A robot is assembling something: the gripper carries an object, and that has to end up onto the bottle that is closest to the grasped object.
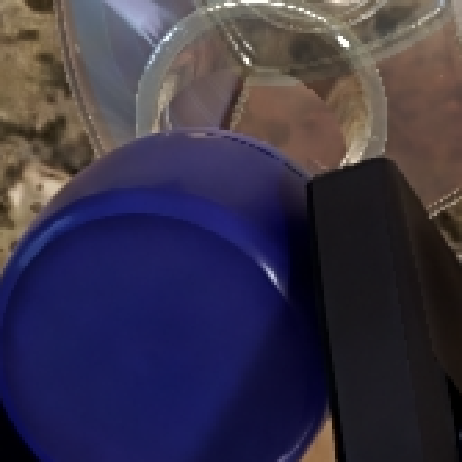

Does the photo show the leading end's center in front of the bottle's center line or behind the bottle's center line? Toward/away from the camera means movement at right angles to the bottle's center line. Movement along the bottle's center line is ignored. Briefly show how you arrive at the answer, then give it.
Leading end at [206, 274], bottle at [245, 164]
Gap along the axis ≈ 23.2 mm
Pushed straight on, it lands at [231, 194]
Its miss has a component of 32.3 px away from the viewer
Scale that way ≈ 8.3 px/mm
Offset = 32.3 / 8.3 = 3.9 mm
So: Behind

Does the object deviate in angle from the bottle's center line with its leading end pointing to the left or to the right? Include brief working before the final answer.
Leading end at [206, 274]
20 mm back along its center line: [154, 356]
If it were straight, that would be at [175, 371]
The difference has a component of 24.4 px to the left
At about 12.27 px/mm, that's 24.4 / 12.27 = 2.0 mm
Its tail end leans asin(2.0 / 20) = 6° that way, so its leading end points to the right
So: Right
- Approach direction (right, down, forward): [0.15, -0.28, 0.95]
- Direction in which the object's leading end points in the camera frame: [0.24, -0.22, 0.95]
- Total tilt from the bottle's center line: 6 degrees
